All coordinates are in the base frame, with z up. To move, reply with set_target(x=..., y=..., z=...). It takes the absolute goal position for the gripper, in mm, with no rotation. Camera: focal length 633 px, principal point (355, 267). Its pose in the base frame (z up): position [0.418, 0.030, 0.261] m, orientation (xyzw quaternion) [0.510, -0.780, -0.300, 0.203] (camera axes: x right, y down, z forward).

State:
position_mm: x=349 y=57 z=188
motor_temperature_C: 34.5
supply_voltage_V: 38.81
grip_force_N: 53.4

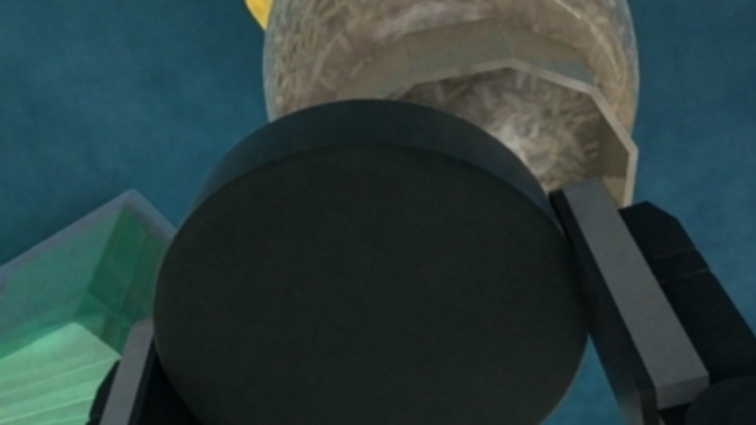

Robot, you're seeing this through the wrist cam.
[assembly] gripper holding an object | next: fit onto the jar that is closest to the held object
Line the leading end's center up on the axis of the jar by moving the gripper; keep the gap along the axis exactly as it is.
set_target(x=346, y=38, z=188)
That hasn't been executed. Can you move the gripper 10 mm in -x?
set_target(x=339, y=57, z=188)
